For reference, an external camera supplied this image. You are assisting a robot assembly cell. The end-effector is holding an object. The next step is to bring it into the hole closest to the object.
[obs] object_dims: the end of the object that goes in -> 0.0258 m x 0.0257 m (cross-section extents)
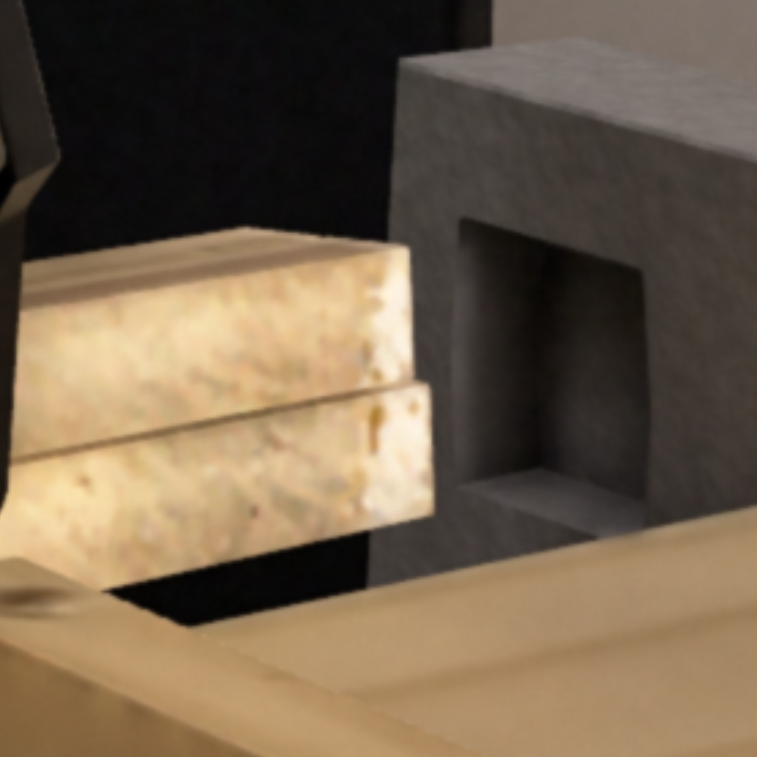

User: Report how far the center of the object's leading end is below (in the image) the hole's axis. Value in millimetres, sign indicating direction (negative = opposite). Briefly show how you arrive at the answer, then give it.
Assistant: Leading end at (341, 367), hole at (549, 381)
Gap along the axis ≈ 32.5 mm
Pushed straight in, it lands at (573, 323)
Its miss has a component of 52.4 px up in the image
Scale that way ≈ 9.7 px/mm
Offset = 52.4 / 9.7 = 5.4 mm
=> -5.4

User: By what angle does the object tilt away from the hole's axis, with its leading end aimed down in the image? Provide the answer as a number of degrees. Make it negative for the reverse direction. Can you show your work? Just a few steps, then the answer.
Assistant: Leading end at (341, 367)
30 mm back along its center line: (105, 413)
If it were straight, that would be at (103, 413)
The difference has a component of 0.7 px down in the image
At about 10.83 px/mm, that's 0.7 / 10.83 = 0.1 mm
Its tail end leans asin(0.1 / 30) = 0° that way
=> 0

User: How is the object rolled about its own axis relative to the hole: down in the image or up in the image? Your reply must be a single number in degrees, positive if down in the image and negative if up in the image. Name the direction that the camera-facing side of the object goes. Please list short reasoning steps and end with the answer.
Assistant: Across its leading end, its midline runs from (336, 236) to (346, 497)
Matched to the hole, that would run from (349, 238) to (334, 494)
So it's rolled about 8° up in the image
=> -8

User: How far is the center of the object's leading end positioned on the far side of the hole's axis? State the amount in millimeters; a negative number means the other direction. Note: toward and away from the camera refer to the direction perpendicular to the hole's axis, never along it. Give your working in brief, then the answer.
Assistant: Leading end at (341, 367), hole at (549, 381)
Gap along the axis ≈ 32.5 mm
Pushed straight in, it lands at (573, 323)
Its miss has a component of 35.1 px toward the camera
Scale that way ≈ 6.85 px/mm
Offset = 35.1 / 6.85 = 5.1 mm
=> -5.1

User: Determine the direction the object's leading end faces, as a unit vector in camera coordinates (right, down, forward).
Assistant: [0.65, -0.15, 0.74]

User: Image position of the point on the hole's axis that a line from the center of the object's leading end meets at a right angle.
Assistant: (318, 428)
